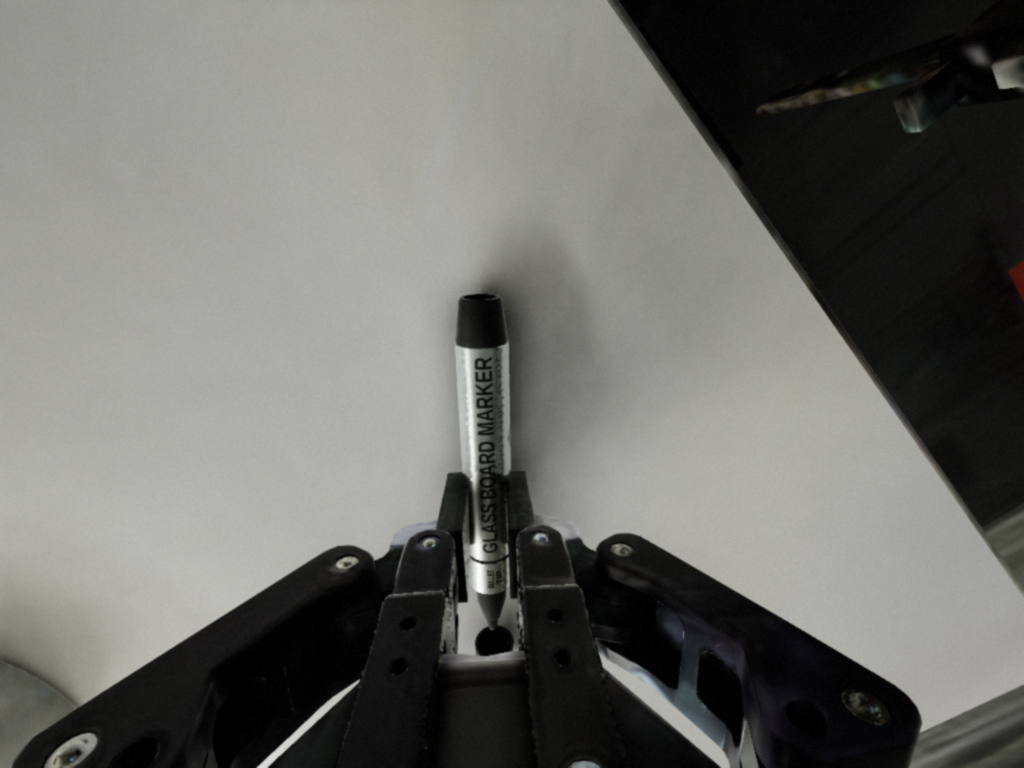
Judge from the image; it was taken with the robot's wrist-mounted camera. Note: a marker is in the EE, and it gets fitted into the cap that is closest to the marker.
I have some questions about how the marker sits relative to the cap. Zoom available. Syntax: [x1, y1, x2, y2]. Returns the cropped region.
[380, 550, 560, 730]
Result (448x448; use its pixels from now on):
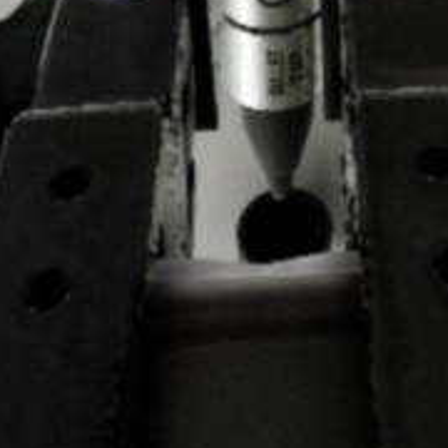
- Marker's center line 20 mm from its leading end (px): (276, 89)
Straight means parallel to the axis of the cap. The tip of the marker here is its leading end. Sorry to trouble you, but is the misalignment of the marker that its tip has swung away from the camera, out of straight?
No
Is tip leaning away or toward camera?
toward
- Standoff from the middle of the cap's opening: 17.7 mm
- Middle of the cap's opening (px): (284, 229)
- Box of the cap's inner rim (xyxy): [243, 192, 327, 269]
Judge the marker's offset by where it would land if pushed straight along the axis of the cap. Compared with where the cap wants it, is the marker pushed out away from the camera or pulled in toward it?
Pulled in
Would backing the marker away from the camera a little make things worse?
No
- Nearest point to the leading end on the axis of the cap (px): (281, 149)
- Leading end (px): (280, 196)
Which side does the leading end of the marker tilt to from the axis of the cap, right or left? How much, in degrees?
0°
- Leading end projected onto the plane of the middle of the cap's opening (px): (284, 278)
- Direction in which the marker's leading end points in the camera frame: [0.01, 0.94, 0.35]
